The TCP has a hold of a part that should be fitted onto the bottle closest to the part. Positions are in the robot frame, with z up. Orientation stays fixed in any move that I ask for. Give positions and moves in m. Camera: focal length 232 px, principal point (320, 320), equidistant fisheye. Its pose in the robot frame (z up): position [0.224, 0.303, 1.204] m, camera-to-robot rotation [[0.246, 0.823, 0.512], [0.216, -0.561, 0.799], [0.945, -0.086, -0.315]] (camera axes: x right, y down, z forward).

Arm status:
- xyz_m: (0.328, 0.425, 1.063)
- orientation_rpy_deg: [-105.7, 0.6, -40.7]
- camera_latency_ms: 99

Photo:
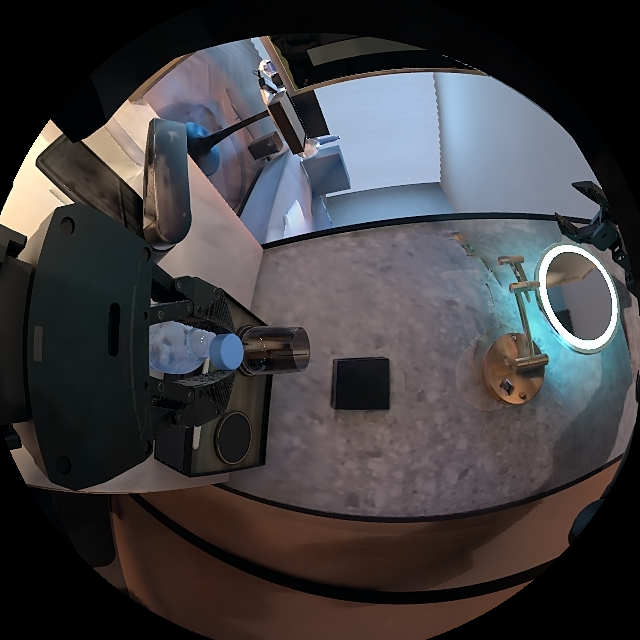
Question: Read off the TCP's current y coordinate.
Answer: 0.425 m
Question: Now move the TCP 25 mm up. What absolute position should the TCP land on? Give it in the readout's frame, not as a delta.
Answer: (0.328, 0.425, 1.088)
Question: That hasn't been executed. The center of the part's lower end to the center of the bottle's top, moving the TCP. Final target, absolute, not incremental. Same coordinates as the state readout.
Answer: (0.318, 0.426, 1.052)
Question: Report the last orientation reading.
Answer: [-105.7, 0.6, -40.7]
